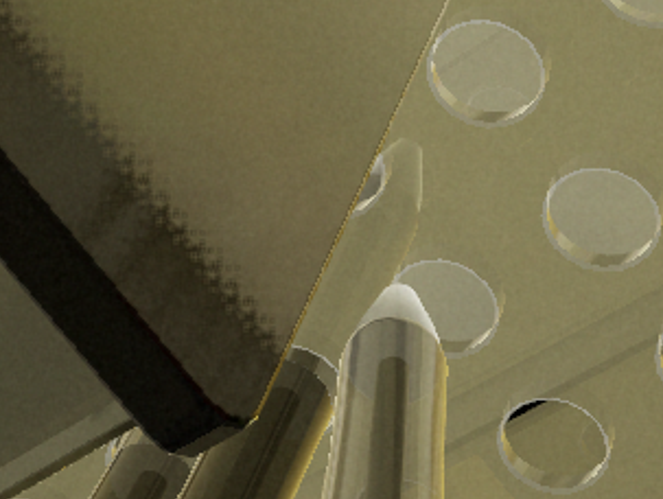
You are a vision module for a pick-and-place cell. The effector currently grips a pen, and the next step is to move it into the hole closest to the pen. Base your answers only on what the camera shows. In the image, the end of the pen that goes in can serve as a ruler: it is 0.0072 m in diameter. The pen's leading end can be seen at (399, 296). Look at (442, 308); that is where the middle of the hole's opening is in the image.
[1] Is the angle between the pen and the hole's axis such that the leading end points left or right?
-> left
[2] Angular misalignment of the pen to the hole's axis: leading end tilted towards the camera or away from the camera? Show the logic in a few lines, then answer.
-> Leading end at (399, 296)
30 mm back along its center line: (388, 434)
If it were straight, that would be at (331, 455)
The difference has a component of 38.8 px towards the camera
At about 8.8 px/mm, that's 38.8 / 8.8 = 4.4 mm
Its back end leans asin(4.4 / 30) = 8° that way, so its leading end points away from the camera
Answer: away
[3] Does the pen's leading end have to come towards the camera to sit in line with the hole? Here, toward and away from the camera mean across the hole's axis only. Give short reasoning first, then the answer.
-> Leading end at (399, 296), hole at (442, 308)
Gap along the axis ≈ 2.3 mm
Pushed straight in, it lands at (403, 285)
Its miss has a component of 6.7 px towards the camera
Scale that way ≈ 8.13 px/mm
Offset = 6.7 / 8.13 = 0.8 mm
Answer: no
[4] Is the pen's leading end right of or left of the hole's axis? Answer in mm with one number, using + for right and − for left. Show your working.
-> Leading end at (399, 296), hole at (442, 308)
Gap along the axis ≈ 2.3 mm
Pushed straight in, it lands at (403, 285)
Its miss has a component of 44.7 px left
Scale that way ≈ 9.71 px/mm
Offset = 44.7 / 9.71 = 4.6 mm
Answer: -4.6
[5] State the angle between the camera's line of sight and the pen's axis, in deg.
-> 25 degrees
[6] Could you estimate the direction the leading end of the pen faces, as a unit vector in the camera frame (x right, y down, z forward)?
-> [0.13, -0.31, 0.94]
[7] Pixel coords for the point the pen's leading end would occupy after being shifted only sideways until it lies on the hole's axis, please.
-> (438, 319)
